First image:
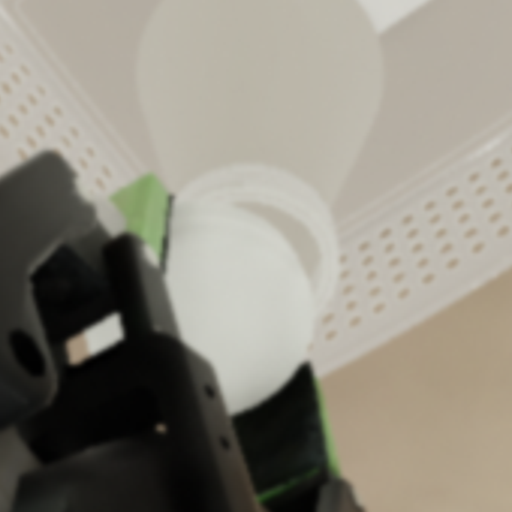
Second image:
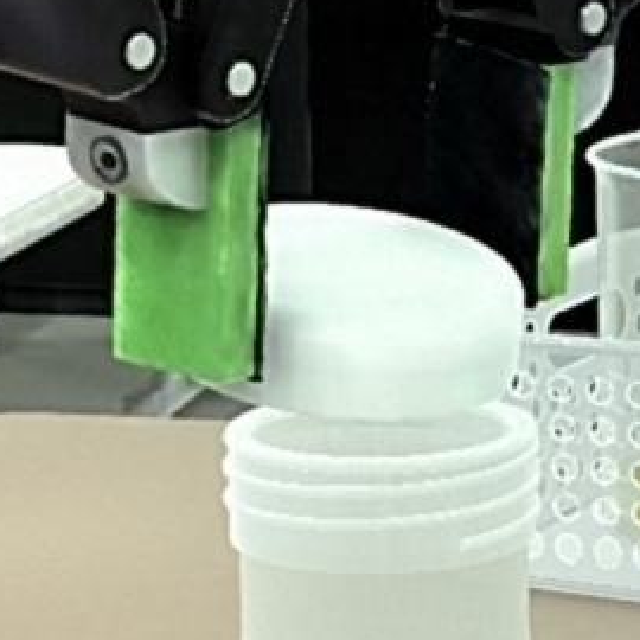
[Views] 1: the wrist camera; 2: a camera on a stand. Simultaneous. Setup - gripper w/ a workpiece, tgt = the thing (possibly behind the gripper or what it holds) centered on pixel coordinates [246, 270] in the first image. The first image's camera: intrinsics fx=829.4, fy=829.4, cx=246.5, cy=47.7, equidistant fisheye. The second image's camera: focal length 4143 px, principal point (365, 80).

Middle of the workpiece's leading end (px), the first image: (196, 301)
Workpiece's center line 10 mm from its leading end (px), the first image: (199, 321)
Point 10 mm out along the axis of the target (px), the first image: (244, 292)
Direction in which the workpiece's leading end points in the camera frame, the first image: [-0.14, -0.17, 0.98]
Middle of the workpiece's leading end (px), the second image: (336, 353)
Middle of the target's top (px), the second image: (381, 424)
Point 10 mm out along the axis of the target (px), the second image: (379, 356)
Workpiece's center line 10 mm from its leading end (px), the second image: (343, 290)
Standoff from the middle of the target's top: 8.2 mm
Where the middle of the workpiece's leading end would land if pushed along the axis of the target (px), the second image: (337, 408)
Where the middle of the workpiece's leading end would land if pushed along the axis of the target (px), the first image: (199, 284)
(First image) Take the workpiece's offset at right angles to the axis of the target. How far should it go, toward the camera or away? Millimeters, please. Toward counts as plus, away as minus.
+5.6 mm
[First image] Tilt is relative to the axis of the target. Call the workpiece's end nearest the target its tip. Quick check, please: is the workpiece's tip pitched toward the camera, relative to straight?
No
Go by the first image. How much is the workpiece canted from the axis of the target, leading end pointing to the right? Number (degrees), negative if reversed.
-9
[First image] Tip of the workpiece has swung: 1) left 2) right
1
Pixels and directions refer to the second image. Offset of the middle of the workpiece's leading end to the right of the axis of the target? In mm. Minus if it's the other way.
-6.3
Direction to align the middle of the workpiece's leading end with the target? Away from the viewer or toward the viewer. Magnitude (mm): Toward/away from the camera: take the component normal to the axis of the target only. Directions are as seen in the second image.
Toward, 10.8 mm
